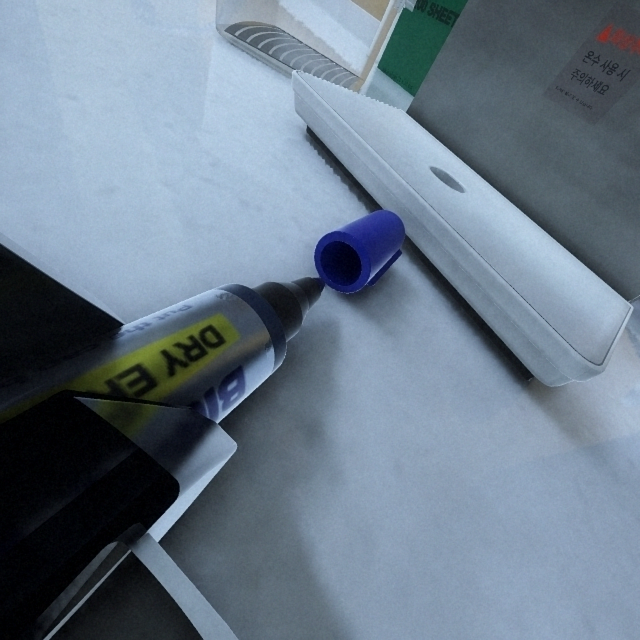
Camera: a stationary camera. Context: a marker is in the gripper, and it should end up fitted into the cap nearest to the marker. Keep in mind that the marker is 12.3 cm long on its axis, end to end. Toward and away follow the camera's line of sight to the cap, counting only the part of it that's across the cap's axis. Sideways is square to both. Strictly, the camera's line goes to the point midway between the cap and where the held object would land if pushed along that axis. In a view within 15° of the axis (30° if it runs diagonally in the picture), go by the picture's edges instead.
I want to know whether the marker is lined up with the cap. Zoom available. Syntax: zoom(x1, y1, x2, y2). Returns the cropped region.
zoom(260, 220, 390, 350)
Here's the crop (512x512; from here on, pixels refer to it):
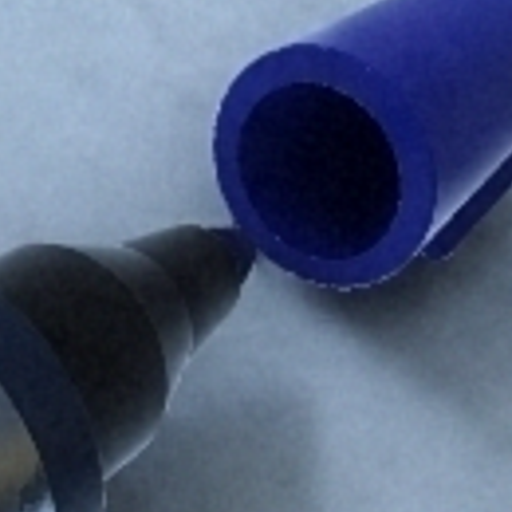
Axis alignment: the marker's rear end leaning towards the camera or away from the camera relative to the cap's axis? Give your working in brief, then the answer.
Leading end at (245, 242)
20 mm back along its center line: (75, 351)
If it were straight, that would be at (59, 381)
The difference has a component of 28.6 px towards the camera
At about 11.17 px/mm, that's 28.6 / 11.17 = 2.6 mm
Its rear end leans asin(2.6 / 20) = 7° that way, so its leading end points away from the camera
So: Towards
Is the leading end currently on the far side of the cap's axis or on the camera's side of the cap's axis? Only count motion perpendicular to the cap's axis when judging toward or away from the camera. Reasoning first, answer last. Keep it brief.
Leading end at (245, 242), cap at (316, 174)
Gap along the axis ≈ 9.1 mm
Pushed straight in, it lands at (310, 194)
Its miss has a component of 16.4 px away from the camera
Scale that way ≈ 11.04 px/mm
Offset = 16.4 / 11.04 = 1.5 mm
So: Far side
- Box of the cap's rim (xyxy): [238, 82, 401, 259]
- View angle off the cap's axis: 36 deg
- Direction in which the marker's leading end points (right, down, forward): [0.47, -0.40, 0.78]
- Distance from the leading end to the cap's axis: 1.8 mm
